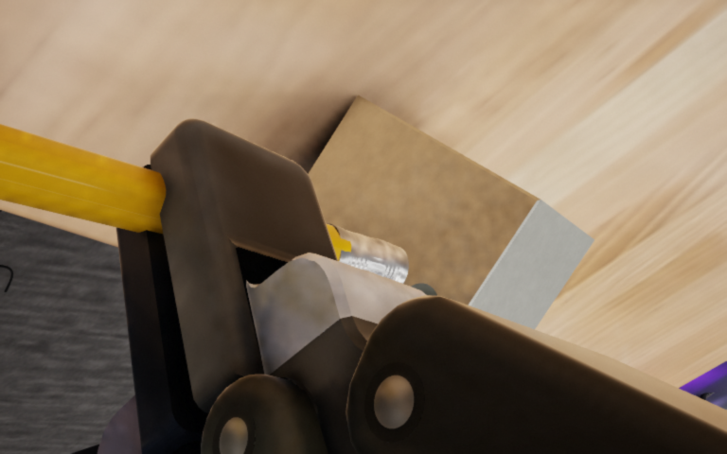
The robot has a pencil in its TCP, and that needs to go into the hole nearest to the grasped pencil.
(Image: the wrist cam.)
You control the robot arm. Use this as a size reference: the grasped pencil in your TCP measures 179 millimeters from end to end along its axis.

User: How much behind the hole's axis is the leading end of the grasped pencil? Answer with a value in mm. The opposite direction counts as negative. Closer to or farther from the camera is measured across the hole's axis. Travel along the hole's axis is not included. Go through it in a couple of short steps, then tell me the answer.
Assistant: Leading end at [391, 269], hole at [416, 307]
Gap along the axis ≈ 34.6 mm
Pushed straight in, it lands at [500, 322]
Its miss has a component of 82.3 px toward the viewer
Scale that way ≈ 4.18 px/mm
Offset = 82.3 / 4.18 = 19.7 mm
So: -19.7

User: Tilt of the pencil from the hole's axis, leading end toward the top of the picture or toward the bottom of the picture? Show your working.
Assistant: Leading end at [391, 269]
50 mm back along its center line: [116, 194]
If it were straight, that would be at [134, 143]
The difference has a component of 53.7 px toward the bottom of the picture
At about 8.69 px/mm, that's 53.7 / 8.69 = 6.2 mm
Its back end leans asin(6.2 / 50) = 7° that way, so its leading end points toward the top of the picture
So: Up
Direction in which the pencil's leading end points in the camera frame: [0.66, 0.21, 0.73]
